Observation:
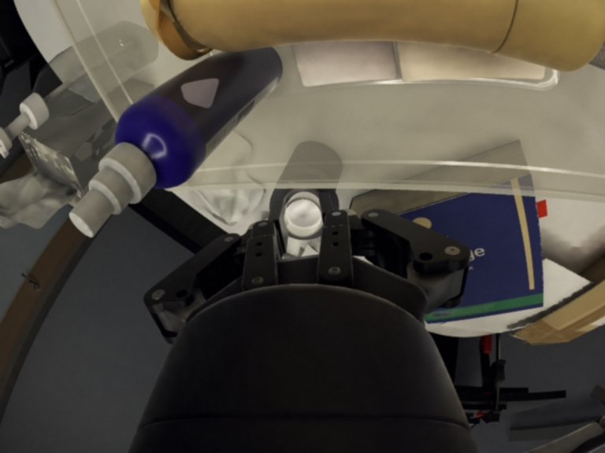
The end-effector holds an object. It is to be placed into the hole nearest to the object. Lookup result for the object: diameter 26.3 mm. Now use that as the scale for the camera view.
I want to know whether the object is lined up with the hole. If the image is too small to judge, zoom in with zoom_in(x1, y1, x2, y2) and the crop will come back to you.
zoom_in(230, 150, 330, 250)
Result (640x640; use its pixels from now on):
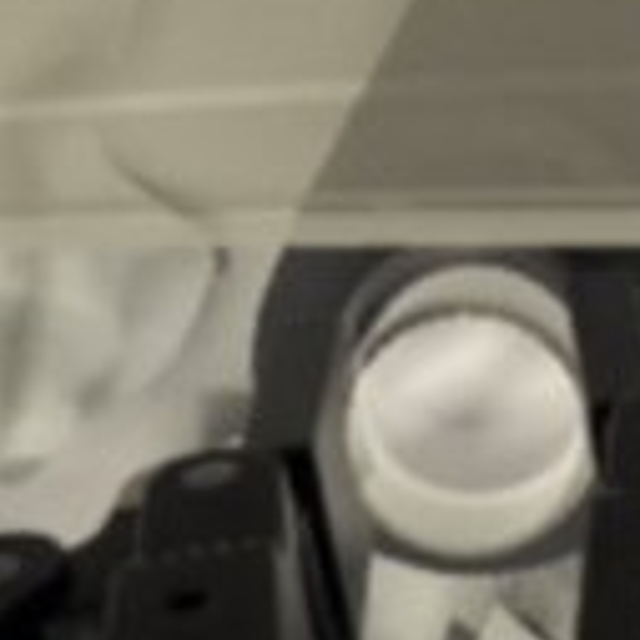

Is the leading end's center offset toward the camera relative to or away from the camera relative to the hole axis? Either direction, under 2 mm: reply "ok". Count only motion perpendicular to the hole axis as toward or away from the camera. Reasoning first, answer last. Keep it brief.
Leading end at [475, 381], hole at [475, 371]
Gap along the axis ≈ 4.6 mm
Pushed straight in, it lands at [475, 369]
Its miss has a component of 2.2 px toward the camera
Scale that way ≈ 8.18 px/mm
Offset = 2.2 / 8.18 = 0.3 mm
Answer: ok

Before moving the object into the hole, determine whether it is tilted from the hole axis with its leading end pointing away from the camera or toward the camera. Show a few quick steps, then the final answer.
If it were straight, the object would be seen about 17° from end-on
It's seen about 7° from end-on
Its rear end leans 17 - 7 = 10° toward the camera, so its leading end points away from the camera
Answer: away
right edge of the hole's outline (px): [605, 368]
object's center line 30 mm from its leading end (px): [468, 418]
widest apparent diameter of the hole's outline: 259 px
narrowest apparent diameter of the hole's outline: 246 px
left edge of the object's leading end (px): [360, 383]
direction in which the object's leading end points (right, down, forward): [0.03, -0.18, 0.98]
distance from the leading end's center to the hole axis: 0.3 mm
